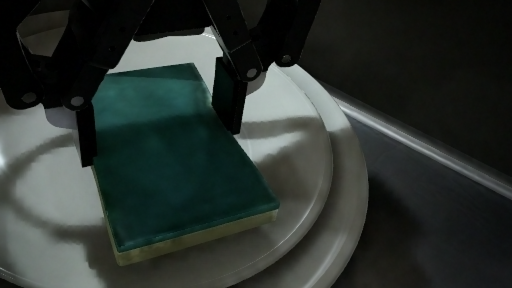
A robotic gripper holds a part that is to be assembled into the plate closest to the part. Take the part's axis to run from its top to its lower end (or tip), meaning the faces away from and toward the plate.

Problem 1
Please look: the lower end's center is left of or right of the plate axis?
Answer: right

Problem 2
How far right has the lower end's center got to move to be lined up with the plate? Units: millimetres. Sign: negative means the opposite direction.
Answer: -11.4

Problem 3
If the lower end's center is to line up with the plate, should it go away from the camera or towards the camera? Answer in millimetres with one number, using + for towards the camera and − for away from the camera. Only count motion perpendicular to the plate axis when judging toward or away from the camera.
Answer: -26.9

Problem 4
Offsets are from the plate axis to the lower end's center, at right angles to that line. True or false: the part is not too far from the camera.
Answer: True

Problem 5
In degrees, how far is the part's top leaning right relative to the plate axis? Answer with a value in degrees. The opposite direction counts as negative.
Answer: -2

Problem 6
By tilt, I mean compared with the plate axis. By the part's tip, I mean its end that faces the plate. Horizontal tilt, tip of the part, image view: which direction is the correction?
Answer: Left

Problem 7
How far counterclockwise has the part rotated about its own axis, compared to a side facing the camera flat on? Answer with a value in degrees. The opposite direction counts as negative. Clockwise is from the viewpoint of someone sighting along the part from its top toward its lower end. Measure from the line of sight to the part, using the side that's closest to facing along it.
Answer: 19

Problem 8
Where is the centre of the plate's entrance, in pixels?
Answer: (141, 124)

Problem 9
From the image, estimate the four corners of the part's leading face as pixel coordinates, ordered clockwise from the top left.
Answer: (62, 100), (192, 78), (277, 220), (118, 268)

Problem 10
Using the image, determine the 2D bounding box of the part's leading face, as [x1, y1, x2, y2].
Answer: [62, 78, 277, 268]

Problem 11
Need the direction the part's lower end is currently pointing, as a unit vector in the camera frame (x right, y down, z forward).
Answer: [-0.14, 0.72, 0.68]

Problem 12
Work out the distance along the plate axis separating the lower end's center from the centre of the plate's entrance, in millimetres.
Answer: 3.5

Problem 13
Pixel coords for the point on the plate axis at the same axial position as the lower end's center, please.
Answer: (141, 120)

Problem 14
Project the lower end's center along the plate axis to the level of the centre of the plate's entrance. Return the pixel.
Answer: (161, 160)
